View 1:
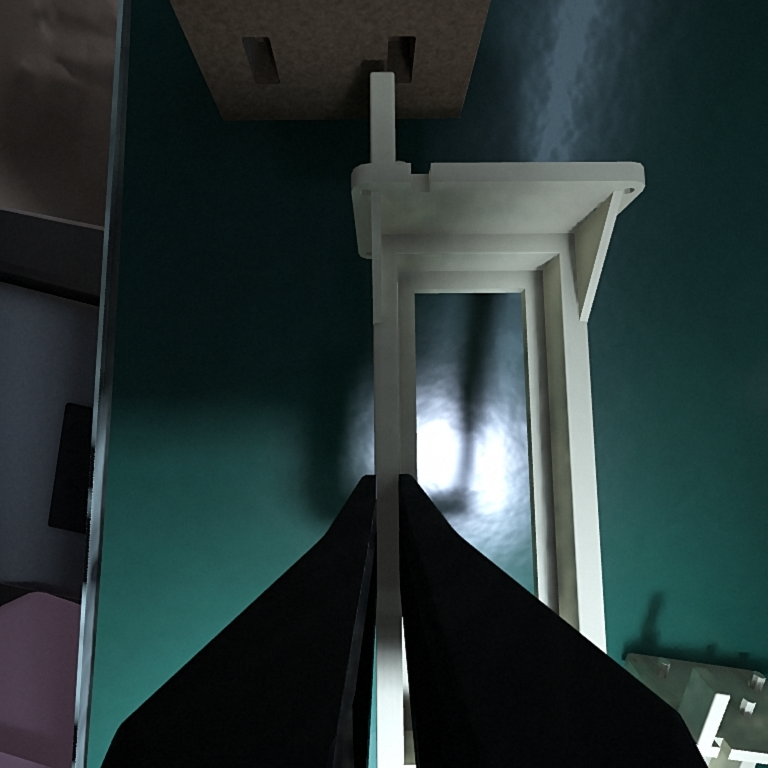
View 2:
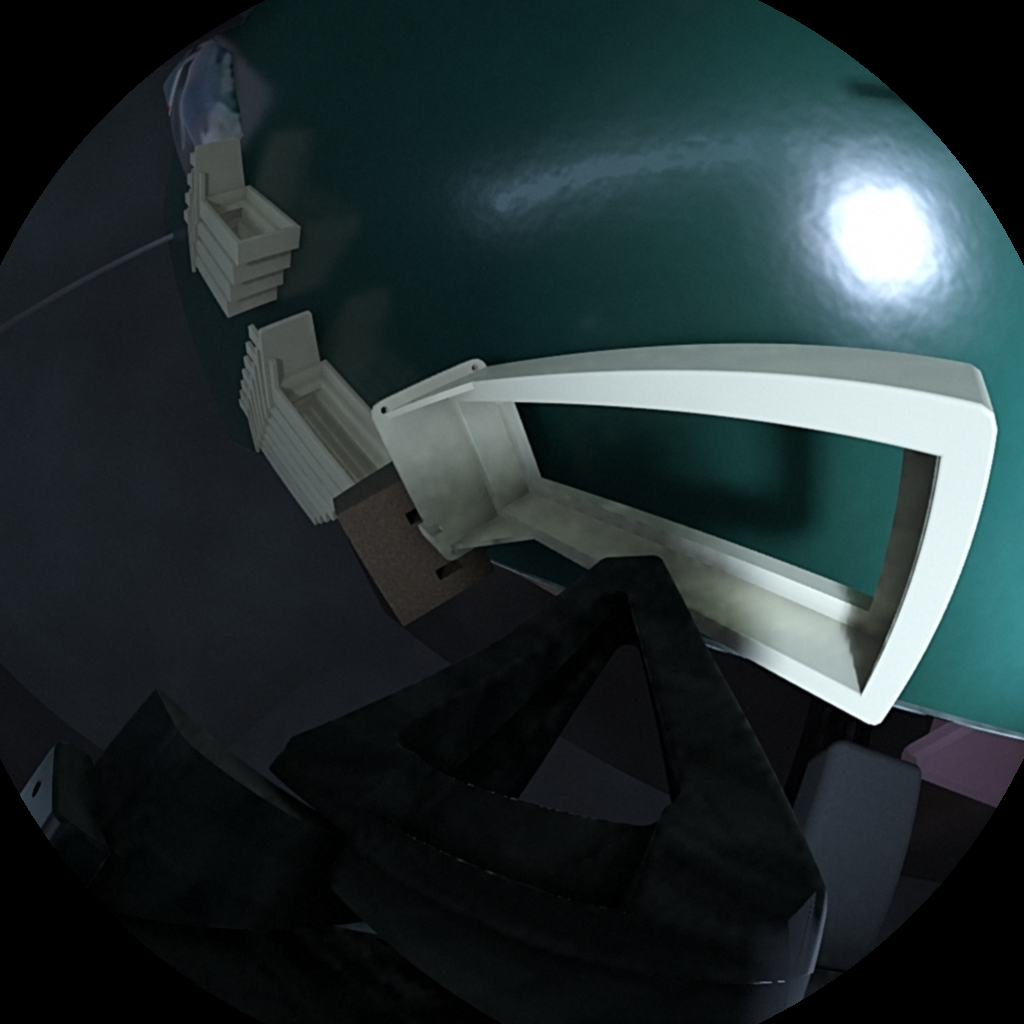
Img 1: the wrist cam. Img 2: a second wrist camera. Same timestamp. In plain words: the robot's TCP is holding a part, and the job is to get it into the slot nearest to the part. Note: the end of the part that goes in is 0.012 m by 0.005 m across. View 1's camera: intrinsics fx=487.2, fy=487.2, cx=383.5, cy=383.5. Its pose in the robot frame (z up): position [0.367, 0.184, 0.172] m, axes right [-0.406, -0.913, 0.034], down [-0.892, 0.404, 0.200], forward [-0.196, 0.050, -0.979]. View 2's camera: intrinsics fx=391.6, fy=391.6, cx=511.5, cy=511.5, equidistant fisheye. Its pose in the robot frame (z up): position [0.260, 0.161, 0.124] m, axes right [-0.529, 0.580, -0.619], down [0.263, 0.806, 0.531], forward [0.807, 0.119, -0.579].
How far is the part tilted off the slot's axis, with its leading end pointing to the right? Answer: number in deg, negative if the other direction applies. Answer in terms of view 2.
-1
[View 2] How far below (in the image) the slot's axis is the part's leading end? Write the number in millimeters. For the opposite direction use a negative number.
+3
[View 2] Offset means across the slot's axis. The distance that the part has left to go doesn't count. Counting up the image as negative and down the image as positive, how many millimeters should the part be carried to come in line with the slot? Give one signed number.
-3 mm
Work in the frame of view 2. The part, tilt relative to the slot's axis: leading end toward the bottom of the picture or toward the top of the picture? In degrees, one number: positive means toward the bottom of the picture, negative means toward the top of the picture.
-1
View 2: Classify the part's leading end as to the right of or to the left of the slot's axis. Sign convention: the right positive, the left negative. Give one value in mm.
+3
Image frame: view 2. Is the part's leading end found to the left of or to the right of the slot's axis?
Right
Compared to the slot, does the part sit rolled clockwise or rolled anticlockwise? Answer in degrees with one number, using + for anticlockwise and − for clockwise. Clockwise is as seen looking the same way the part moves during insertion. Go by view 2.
+1
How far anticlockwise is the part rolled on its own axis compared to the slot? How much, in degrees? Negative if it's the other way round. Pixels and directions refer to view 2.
+1
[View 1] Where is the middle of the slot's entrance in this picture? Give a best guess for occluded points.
[400, 61]
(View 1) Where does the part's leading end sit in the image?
[382, 91]
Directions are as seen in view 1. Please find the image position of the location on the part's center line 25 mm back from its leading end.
[383, 201]
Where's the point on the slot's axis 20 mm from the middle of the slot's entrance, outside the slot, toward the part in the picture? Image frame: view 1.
[403, 147]
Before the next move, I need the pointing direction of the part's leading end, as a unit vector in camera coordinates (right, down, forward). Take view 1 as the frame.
[-0.01, -0.99, 0.12]
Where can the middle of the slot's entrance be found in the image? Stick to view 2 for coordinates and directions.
[421, 512]
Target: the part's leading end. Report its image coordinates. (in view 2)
[432, 522]
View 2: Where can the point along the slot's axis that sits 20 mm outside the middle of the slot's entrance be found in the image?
[435, 525]
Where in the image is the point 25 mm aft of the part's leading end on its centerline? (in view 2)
[455, 542]
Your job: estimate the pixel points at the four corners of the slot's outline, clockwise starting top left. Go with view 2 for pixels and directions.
[404, 513], [431, 499], [437, 510], [410, 525]
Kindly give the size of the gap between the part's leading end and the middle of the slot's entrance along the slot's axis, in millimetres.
6 mm
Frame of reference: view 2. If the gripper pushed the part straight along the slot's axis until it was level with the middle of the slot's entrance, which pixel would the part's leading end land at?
[428, 518]
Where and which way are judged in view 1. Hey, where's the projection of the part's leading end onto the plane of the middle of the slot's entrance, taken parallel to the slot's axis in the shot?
[381, 67]
